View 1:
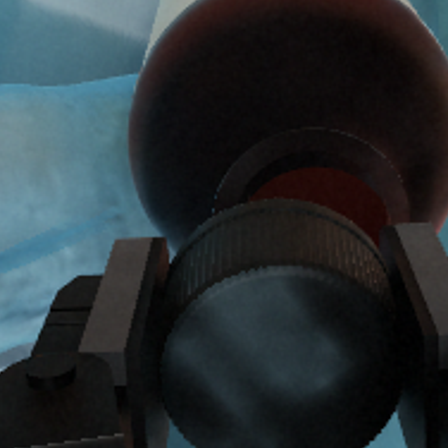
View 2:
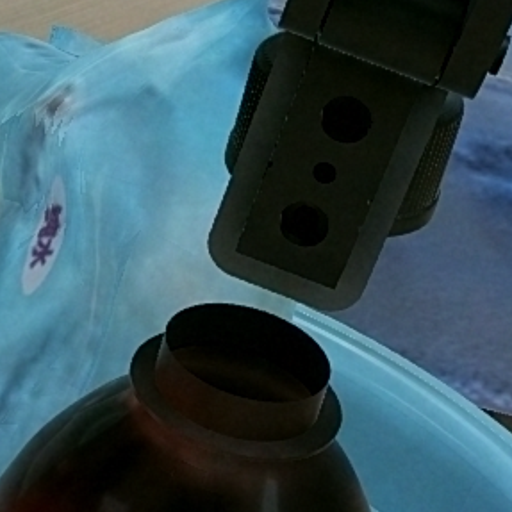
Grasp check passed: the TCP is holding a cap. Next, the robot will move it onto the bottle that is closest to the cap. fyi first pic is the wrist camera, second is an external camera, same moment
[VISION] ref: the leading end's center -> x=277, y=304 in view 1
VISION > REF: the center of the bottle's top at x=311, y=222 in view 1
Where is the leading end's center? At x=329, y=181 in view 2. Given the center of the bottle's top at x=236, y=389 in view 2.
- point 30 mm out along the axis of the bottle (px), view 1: x=325, y=314
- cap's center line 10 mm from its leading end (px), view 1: x=280, y=344
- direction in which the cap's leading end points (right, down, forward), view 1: [-0.02, -0.34, 0.94]
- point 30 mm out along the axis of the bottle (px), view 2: x=288, y=214
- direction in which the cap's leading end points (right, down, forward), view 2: [-0.21, 0.88, 0.43]
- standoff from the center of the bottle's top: 33.7 mm
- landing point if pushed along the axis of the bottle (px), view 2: x=269, y=375
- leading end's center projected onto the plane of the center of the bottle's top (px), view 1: x=270, y=201
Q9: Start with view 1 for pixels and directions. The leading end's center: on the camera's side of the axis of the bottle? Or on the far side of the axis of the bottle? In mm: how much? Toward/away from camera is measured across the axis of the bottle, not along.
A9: camera's side, 4.5 mm
